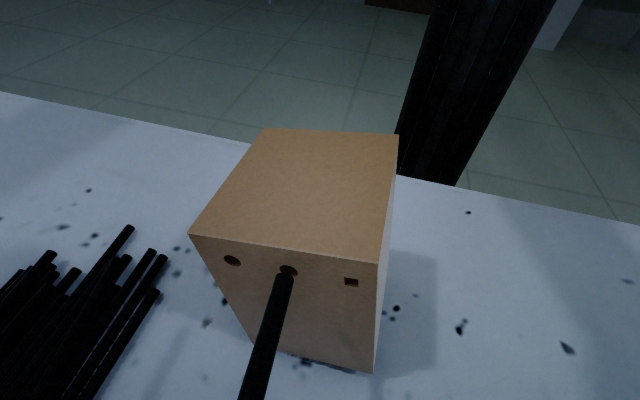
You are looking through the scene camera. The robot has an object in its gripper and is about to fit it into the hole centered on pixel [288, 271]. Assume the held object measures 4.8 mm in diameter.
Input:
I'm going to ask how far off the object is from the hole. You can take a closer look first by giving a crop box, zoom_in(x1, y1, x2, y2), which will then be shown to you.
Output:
zoom_in(160, 200, 360, 400)
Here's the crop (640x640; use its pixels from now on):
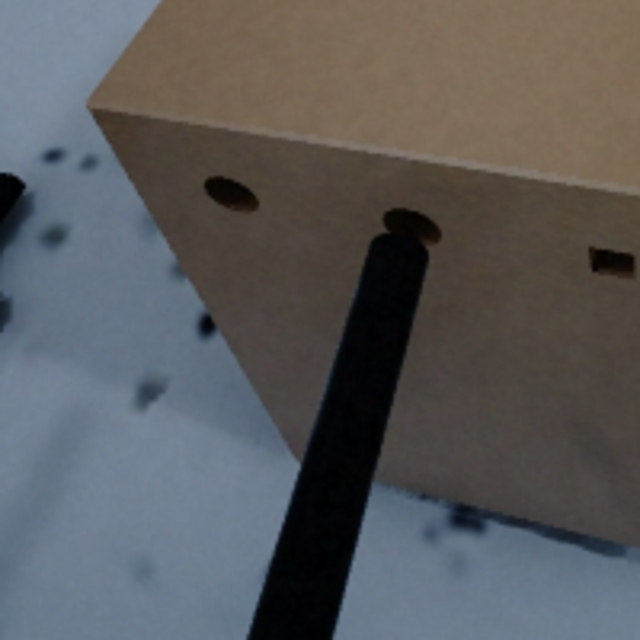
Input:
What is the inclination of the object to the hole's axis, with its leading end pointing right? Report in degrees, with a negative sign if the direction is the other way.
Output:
-5
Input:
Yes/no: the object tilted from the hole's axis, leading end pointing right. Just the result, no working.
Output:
No
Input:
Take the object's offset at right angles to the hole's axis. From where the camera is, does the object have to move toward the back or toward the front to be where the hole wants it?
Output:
back
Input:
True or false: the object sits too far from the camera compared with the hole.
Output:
False
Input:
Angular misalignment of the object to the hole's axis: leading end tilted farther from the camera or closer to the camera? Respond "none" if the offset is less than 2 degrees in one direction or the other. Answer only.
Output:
Farther
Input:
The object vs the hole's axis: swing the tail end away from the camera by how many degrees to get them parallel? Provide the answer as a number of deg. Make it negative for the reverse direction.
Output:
7
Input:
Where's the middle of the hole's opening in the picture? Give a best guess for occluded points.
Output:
(411,227)
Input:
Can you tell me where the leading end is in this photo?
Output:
(399,252)
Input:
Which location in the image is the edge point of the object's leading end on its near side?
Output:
(405,234)
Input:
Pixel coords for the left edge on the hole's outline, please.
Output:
(382,216)
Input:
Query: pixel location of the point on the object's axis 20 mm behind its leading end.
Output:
(325,513)
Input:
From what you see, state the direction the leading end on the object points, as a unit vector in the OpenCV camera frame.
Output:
[0.15, -0.63, 0.77]
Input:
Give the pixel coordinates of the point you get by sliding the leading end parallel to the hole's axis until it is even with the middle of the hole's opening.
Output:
(425,187)
